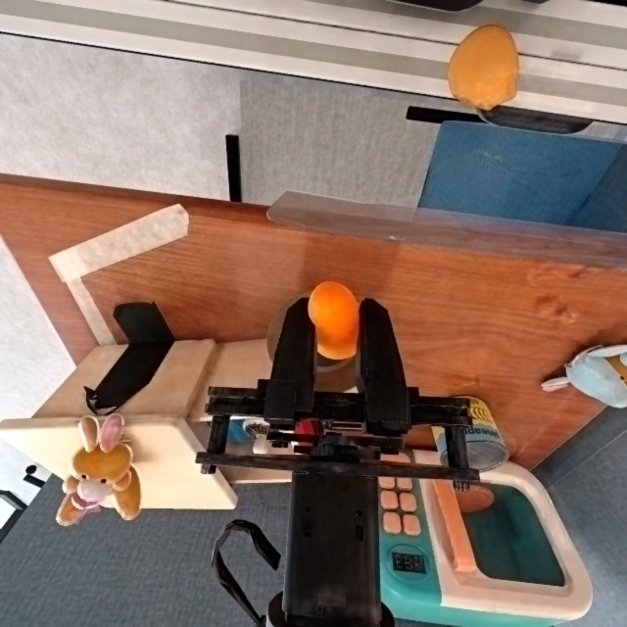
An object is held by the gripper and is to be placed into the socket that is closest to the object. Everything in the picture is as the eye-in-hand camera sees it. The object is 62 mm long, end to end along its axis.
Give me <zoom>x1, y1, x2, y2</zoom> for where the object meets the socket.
<zoom>200, 180, 430, 410</zoom>
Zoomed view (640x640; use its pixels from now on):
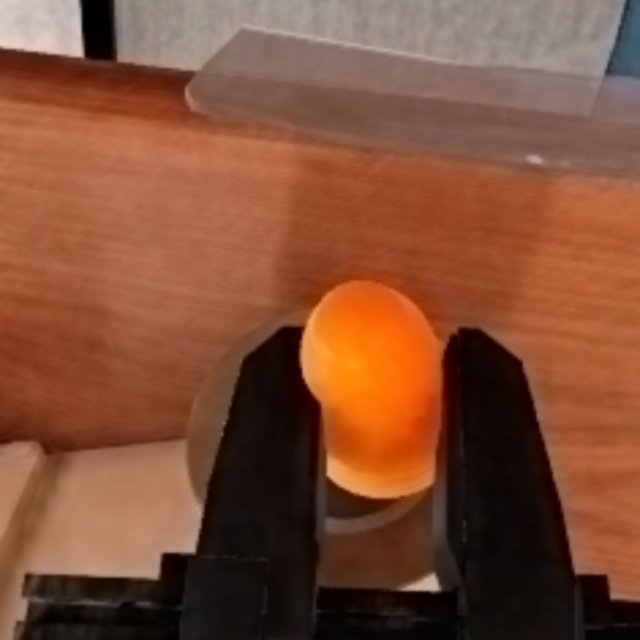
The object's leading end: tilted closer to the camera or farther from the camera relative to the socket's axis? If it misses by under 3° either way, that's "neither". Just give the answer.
Farther
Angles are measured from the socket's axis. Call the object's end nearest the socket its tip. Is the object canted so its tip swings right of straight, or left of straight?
Right
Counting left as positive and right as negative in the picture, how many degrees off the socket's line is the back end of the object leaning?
8.2°
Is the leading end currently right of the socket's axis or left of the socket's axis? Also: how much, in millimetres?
9 mm right
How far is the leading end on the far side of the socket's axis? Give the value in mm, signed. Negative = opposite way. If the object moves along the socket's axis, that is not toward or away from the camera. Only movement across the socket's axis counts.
-3
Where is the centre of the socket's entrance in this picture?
(342, 438)
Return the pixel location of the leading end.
(386, 422)
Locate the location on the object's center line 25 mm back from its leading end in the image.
(374, 384)
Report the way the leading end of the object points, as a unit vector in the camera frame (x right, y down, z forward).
[0.16, 0.32, 0.93]
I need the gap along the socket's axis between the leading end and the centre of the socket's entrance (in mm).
20
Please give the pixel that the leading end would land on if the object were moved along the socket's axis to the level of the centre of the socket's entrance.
(379, 458)
